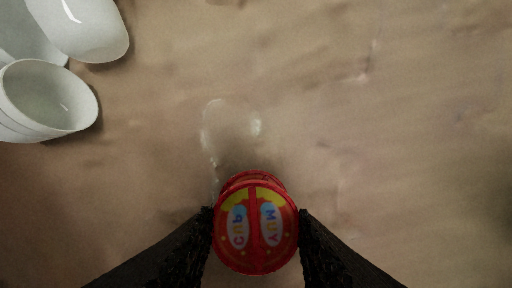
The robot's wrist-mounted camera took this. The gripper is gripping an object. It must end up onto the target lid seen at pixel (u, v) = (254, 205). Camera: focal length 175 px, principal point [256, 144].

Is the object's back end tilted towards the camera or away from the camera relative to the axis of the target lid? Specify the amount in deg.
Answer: Towards, 1°
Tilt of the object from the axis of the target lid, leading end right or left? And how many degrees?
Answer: 0°
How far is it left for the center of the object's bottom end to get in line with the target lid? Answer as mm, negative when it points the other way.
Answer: 0.6
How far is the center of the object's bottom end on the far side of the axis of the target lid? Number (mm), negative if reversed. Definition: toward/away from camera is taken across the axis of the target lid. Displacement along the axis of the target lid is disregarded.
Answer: 2.5
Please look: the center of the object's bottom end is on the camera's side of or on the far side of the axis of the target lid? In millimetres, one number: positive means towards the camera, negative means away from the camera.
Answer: -2.5
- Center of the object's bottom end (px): [255, 223]
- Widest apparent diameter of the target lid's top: 72 px
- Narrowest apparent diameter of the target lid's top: 71 px
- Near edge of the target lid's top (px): [254, 169]
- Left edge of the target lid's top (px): [218, 205]
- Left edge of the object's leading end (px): [211, 223]
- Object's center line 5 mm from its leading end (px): [255, 227]
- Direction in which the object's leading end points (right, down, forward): [0.00, 0.04, 1.00]
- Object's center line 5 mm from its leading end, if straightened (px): [255, 227]
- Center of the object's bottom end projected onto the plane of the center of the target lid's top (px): [255, 209]
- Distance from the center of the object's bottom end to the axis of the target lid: 2.6 mm
